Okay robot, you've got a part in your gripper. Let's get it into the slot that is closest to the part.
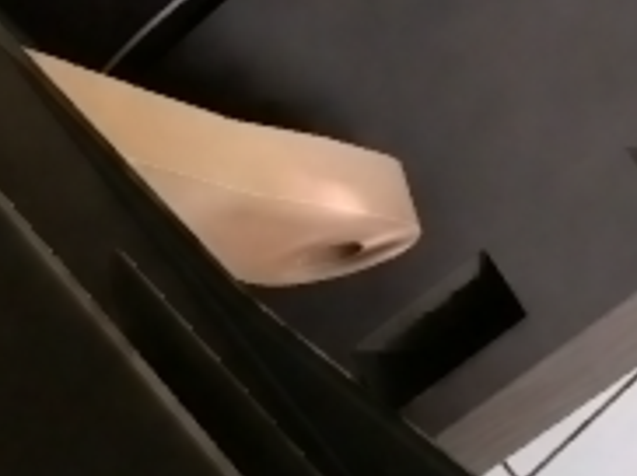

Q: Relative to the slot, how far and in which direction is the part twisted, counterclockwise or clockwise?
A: It's twisted 15° clockwise.

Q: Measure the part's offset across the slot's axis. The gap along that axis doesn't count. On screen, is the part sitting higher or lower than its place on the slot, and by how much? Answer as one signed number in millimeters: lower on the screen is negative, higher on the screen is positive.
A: +10.9 mm

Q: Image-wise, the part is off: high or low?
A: High

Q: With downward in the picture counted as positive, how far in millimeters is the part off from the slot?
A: -10.9 mm

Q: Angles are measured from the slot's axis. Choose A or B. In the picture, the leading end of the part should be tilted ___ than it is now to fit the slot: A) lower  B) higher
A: B

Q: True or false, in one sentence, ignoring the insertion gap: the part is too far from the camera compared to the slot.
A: True, it is too far from the camera.
